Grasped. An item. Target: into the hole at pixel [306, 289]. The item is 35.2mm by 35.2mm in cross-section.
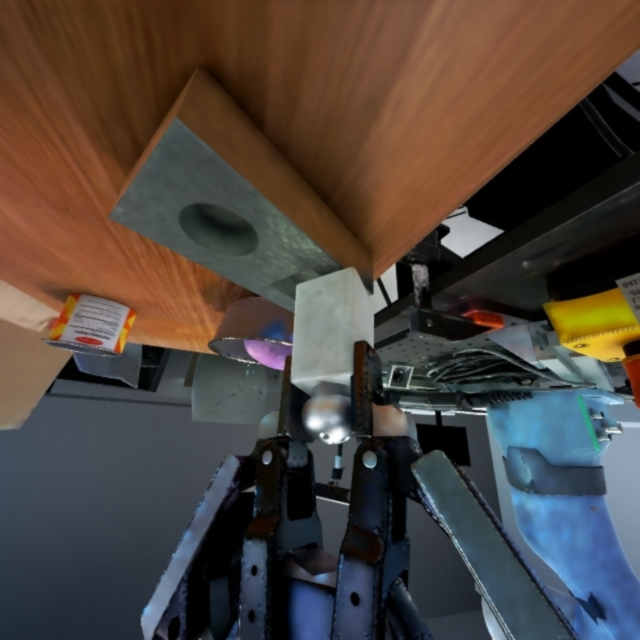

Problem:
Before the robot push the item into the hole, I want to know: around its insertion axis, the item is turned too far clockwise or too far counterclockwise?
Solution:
Too far clockwise
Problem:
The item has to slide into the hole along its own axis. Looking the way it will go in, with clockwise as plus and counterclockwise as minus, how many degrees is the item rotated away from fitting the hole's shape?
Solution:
+10°
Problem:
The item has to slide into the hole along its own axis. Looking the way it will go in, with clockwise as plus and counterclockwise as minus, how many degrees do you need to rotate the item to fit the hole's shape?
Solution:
-10°
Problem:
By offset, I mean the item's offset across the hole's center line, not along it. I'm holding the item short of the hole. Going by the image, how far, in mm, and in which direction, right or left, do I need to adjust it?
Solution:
19 mm, left
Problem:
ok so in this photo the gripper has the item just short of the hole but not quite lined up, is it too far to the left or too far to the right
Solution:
too far to the right
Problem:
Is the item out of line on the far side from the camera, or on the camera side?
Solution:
On the camera side, 16 mm.
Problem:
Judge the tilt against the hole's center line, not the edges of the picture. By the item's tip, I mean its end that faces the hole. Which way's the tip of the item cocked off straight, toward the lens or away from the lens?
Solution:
Away
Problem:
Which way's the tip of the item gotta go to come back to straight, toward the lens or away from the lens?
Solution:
Toward
